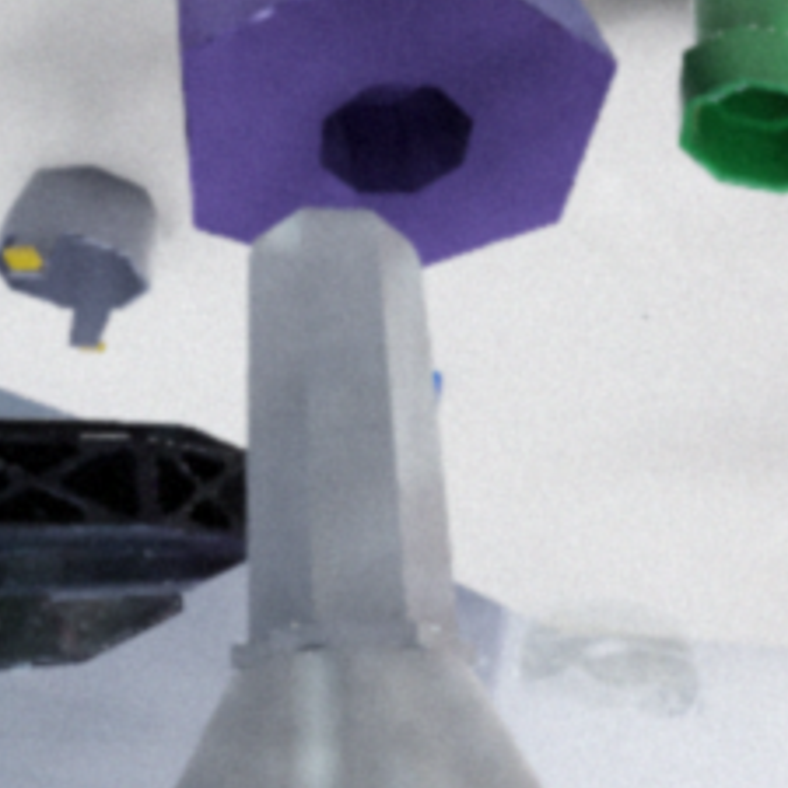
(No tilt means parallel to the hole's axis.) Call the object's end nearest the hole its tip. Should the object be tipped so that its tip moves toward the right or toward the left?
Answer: Its tip should move toward the left.
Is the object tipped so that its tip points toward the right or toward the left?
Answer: Its tip points toward the right.
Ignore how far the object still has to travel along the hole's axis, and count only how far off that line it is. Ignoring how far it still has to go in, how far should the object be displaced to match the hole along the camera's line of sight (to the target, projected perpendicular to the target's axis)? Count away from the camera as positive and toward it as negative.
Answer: +4.6 mm
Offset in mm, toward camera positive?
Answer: 4.6 mm
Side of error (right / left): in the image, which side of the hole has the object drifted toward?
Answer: Left
